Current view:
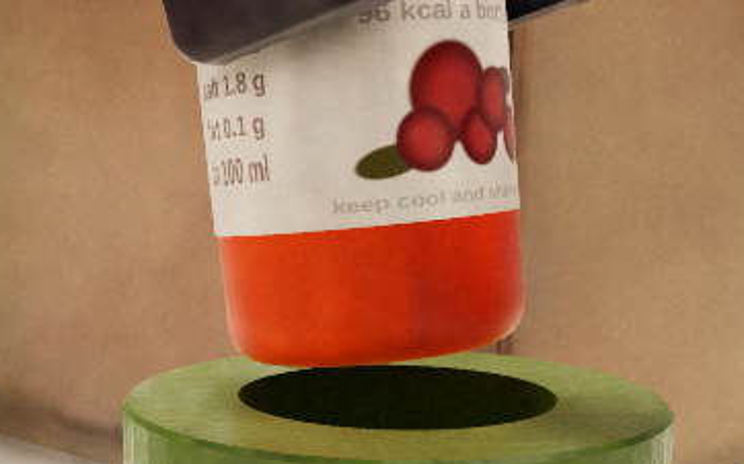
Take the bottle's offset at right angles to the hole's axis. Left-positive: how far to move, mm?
-2 mm

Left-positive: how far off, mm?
2 mm

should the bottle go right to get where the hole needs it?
yes

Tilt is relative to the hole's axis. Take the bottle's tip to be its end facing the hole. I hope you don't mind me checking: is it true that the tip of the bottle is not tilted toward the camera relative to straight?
No

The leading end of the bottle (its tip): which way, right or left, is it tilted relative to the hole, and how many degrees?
Right, 6°

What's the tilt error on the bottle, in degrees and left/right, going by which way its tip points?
6° right

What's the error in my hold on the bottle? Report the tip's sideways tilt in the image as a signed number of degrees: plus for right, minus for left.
6°

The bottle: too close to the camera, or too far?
Too far
